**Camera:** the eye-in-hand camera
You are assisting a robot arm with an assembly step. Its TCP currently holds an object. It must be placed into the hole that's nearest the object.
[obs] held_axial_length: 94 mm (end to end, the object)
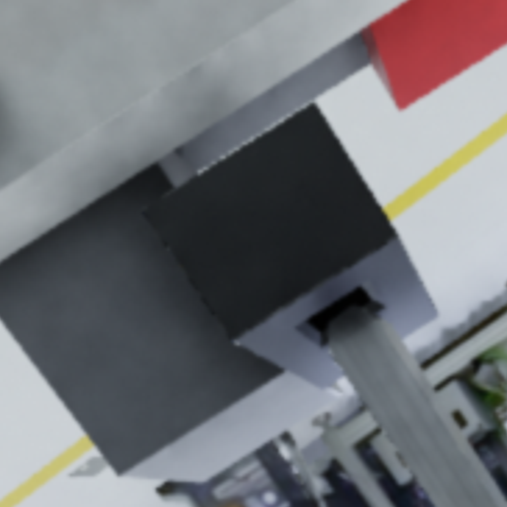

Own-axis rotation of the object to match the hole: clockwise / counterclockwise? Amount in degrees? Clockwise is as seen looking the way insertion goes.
clockwise, 9°
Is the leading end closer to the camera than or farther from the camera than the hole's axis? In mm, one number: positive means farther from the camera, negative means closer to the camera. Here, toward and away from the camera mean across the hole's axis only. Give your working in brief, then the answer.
Leading end at (345, 314), hole at (343, 316)
Gap along the axis ≈ 1.3 mm
Pushed straight in, it lands at (340, 307)
Its miss has a component of 9.2 px closer to the camera
Scale that way ≈ 2.46 px/mm
Offset = 9.2 / 2.46 = 3.7 mm
Answer: -3.7
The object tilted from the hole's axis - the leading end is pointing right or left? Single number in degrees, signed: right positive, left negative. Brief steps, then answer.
Leading end at (345, 314)
30 mm back along its center line: (456, 480)
If it were straight, that would be at (454, 480)
The difference has a component of 1.7 px right
At about 6.04 px/mm, that's 1.7 / 6.04 = 0.3 mm
Its rear end leans asin(0.3 / 30) = 1° that way, so its leading end points left
Answer: -1
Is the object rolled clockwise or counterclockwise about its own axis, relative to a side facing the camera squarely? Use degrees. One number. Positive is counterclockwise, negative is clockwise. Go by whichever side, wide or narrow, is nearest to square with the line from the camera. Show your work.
Across its leading end, its midline runs from (329, 326) to (362, 302)
Square to the camera, that would run from (327, 325) to (363, 303)
So it's rolled about 14° counterclockwise
Answer: 14
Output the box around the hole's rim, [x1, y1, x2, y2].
[297, 283, 383, 345]
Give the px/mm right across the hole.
6.2
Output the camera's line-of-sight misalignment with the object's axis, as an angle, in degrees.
76°
